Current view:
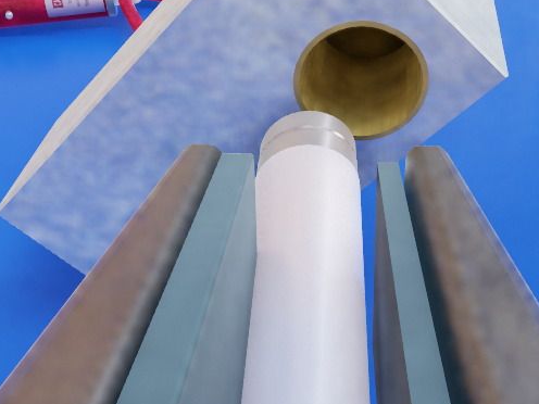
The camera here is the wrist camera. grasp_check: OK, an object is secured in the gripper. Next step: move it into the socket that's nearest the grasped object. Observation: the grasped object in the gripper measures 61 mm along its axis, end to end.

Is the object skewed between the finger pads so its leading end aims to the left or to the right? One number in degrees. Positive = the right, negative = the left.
0.8
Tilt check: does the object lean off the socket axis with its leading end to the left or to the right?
left
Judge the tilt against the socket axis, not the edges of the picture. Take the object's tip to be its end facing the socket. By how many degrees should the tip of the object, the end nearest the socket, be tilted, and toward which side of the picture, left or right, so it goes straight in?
3.8° to the right
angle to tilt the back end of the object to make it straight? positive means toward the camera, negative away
+2.7°
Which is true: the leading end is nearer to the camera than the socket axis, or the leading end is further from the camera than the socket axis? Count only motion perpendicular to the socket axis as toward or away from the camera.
further
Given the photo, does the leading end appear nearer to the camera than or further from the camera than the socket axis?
further
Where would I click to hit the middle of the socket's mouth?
(360,83)
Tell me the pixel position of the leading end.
(308,144)
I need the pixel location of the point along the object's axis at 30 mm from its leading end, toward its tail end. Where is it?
(295,322)
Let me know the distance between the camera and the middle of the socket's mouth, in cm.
11.0 cm
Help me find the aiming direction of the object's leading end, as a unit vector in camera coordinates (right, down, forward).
[0.05, -0.64, 0.77]
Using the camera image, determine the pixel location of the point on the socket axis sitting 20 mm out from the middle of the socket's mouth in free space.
(350,167)
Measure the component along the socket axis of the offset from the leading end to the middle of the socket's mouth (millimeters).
9.8 mm
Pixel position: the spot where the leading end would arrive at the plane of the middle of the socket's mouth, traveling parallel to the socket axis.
(315,105)
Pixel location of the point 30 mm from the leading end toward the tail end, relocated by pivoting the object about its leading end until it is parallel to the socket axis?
(276,309)
